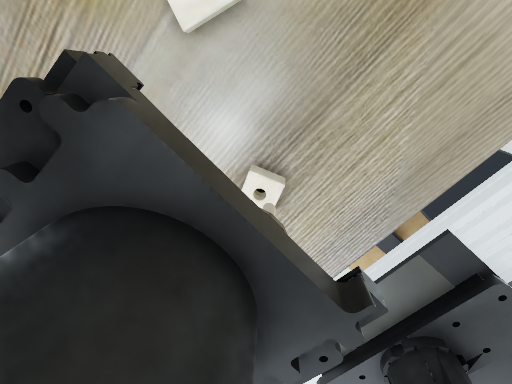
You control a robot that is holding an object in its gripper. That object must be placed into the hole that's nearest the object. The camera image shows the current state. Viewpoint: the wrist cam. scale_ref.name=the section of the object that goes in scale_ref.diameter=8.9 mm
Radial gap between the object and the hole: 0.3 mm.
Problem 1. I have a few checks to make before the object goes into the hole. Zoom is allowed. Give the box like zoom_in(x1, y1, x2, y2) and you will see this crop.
zoom_in(220, 140, 320, 240)
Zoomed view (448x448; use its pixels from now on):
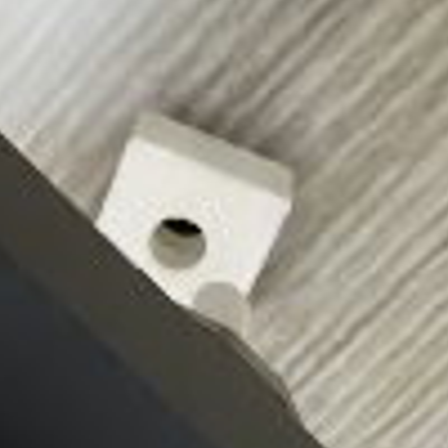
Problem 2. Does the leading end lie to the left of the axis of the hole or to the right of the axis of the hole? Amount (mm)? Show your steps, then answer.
Leading end at [219, 306], hole at [177, 244]
Gap along the axis ≈ 23.9 mm
Pushed straight in, it lands at [230, 244]
Its miss has a component of 51.8 px right
Scale that way ≈ 5.95 px/mm
Offset = 51.8 / 5.95 = 8.7 mm
So: Right, 8.7 mm
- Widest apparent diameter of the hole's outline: 58 px
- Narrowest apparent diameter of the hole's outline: 53 px
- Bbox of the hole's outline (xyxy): [149, 218, 205, 270]
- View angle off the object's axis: 25°
